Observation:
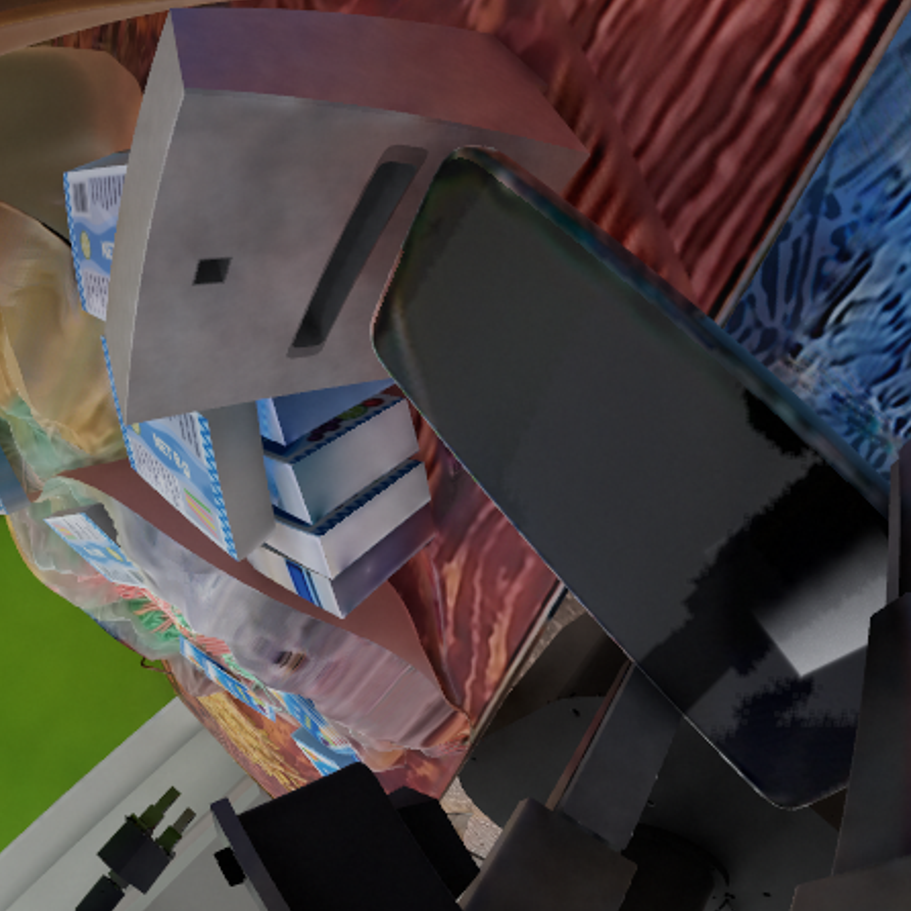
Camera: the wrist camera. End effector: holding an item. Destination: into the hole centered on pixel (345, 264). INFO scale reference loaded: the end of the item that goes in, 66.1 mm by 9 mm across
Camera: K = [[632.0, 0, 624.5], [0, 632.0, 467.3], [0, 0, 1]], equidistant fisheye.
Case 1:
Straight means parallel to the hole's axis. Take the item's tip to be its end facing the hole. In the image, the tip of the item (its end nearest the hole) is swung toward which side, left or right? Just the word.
left
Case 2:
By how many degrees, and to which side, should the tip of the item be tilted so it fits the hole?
13.3° to the right
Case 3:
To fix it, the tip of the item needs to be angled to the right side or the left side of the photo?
It needs to be angled to the right side.
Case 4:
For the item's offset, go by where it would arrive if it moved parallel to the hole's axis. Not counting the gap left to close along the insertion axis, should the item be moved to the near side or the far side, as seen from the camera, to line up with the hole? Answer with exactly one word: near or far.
far
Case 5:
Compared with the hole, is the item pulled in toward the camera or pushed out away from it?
Pulled in
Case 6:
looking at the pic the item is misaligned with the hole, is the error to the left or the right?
to the right
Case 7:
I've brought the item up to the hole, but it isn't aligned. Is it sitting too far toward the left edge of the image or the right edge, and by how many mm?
The right edge, 17.1 mm
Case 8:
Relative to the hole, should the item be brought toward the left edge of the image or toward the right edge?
It should be brought toward the left edge.
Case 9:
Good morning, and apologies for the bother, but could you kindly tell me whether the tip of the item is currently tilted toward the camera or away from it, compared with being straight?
Toward
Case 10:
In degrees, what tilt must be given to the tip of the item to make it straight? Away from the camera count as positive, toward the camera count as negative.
+1.8°
